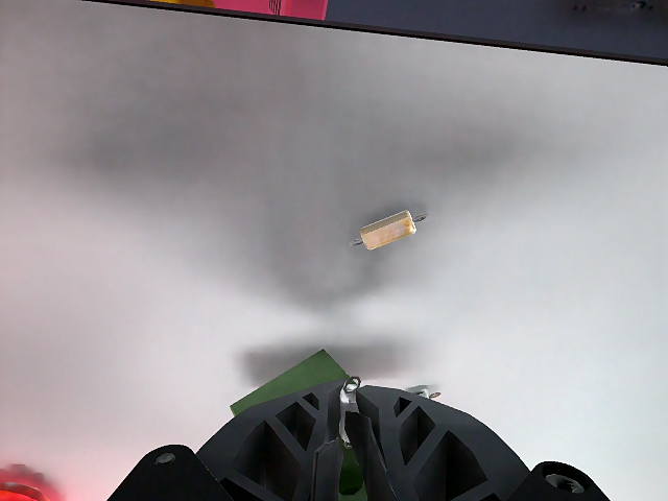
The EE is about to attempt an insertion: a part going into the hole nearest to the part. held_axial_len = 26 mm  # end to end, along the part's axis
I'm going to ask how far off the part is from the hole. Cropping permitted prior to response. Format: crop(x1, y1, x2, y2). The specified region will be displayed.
crop(250, 301, 450, 501)
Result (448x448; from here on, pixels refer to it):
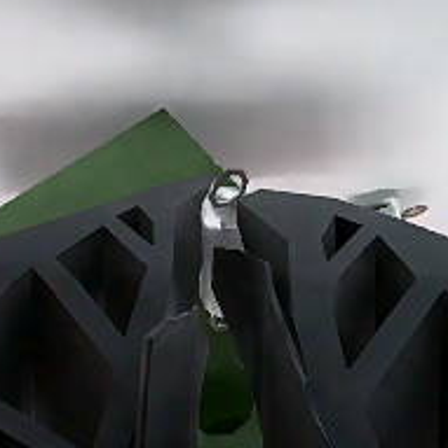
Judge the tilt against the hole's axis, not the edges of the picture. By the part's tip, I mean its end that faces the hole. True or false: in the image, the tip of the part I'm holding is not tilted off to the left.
False
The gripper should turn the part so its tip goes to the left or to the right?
So the tip goes to the right.
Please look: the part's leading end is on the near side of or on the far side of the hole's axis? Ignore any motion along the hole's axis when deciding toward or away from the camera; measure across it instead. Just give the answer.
far side
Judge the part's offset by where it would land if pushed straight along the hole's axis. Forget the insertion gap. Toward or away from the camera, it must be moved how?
Toward the camera
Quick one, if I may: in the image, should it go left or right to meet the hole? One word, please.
left
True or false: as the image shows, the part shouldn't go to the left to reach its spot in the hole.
False
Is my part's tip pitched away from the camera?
No.
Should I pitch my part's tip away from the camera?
Yes.
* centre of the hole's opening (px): (218, 395)
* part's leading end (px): (228, 329)
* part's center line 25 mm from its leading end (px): (228, 178)
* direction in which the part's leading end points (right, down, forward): [0.02, 0.93, 0.36]
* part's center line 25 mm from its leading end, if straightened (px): (207, 213)
